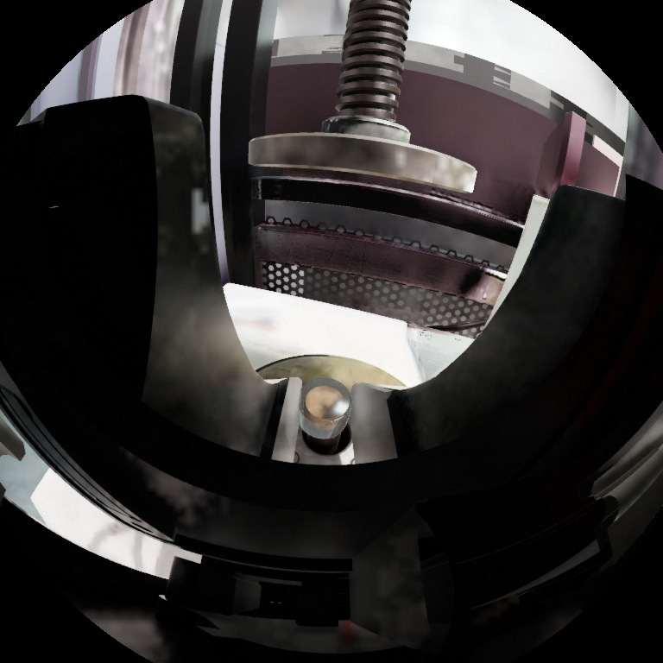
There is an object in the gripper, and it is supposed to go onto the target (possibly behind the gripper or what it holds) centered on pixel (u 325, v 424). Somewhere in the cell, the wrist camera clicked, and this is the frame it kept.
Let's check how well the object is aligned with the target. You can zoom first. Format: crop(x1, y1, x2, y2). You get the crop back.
crop(270, 360, 370, 460)
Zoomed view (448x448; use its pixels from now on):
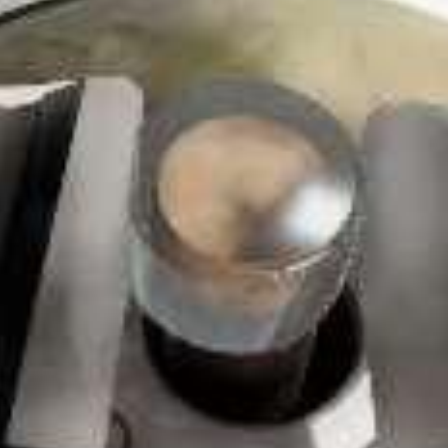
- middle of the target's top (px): [245, 287]
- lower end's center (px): [234, 252]
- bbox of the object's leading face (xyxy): [122, 159, 345, 354]
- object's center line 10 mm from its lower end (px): [241, 207]
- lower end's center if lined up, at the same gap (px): [252, 239]
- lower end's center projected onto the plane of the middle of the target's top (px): [229, 300]
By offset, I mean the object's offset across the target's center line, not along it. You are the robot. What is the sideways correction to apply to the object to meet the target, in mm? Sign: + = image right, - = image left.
+2 mm
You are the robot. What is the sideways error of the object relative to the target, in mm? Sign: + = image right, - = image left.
-2 mm
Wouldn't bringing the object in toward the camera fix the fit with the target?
No
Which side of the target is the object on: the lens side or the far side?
the lens side
